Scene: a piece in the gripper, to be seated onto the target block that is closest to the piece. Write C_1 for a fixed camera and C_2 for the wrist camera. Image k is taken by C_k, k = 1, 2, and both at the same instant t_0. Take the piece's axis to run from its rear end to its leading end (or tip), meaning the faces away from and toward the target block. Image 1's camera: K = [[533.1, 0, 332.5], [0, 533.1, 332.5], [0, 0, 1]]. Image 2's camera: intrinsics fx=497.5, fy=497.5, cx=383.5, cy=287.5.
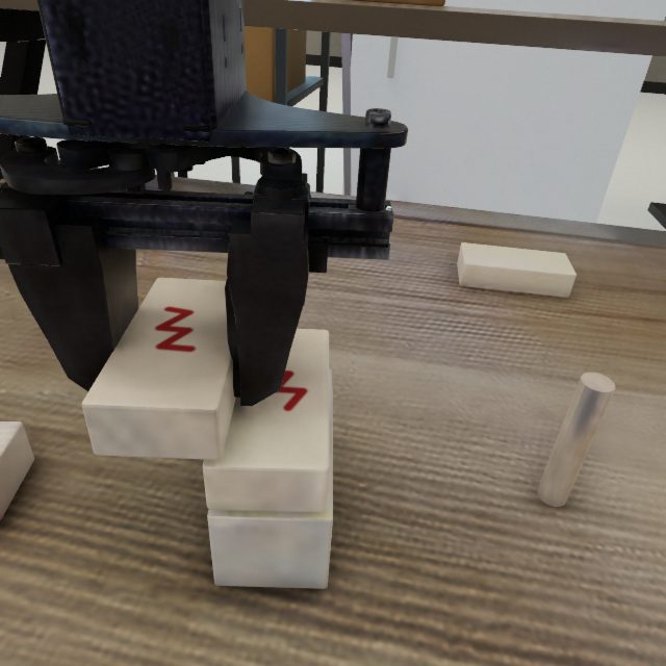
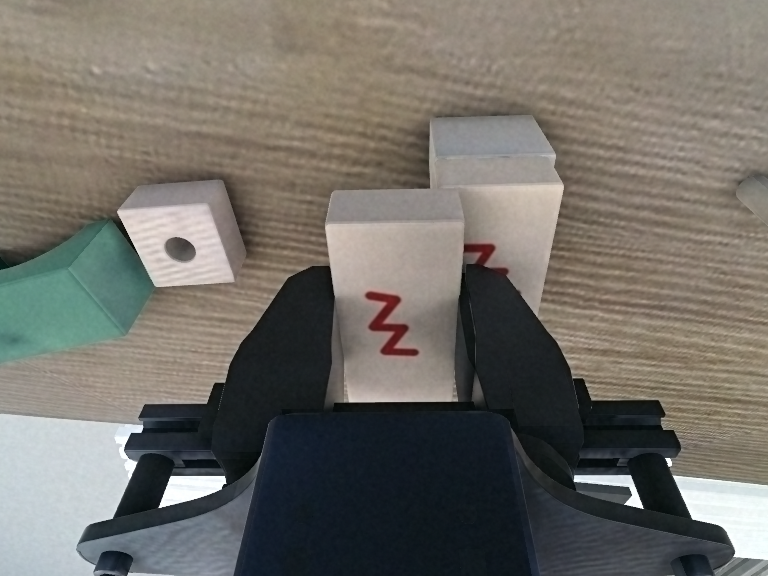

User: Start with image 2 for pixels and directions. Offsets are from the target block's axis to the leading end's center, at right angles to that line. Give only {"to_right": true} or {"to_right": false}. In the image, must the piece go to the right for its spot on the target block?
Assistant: {"to_right": true}
